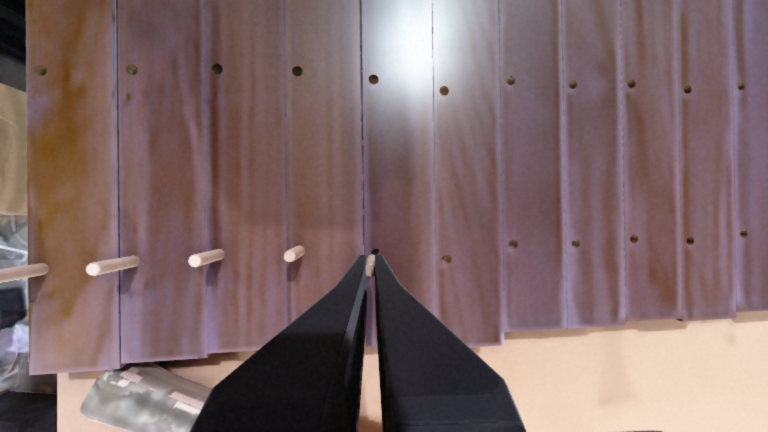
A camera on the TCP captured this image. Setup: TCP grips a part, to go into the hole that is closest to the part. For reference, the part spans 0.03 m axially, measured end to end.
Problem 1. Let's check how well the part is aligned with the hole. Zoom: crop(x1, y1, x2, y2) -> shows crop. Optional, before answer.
crop(320, 200, 420, 300)
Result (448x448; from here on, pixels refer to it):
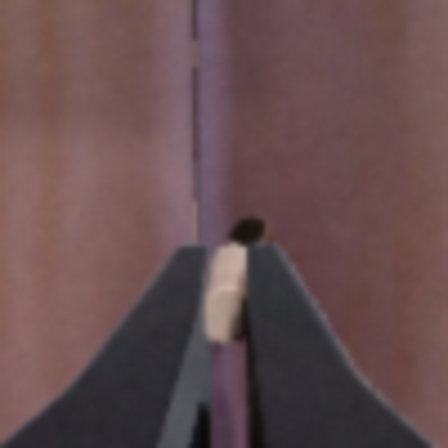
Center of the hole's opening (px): (251, 239)
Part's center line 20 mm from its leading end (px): (228, 296)
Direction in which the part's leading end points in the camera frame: [-0.03, 0.02, 1.00]
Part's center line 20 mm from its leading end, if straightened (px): (243, 300)
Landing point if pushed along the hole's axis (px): (231, 263)
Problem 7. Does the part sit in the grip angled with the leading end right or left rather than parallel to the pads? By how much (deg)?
0°
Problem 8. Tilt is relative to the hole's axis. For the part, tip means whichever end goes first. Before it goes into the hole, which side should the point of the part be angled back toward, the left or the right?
It should be angled back toward the left.
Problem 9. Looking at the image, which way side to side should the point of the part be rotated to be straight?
Left
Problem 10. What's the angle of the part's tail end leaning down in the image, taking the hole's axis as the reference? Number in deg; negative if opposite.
-1
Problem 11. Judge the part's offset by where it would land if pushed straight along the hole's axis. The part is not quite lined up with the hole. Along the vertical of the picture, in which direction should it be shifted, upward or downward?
Upward
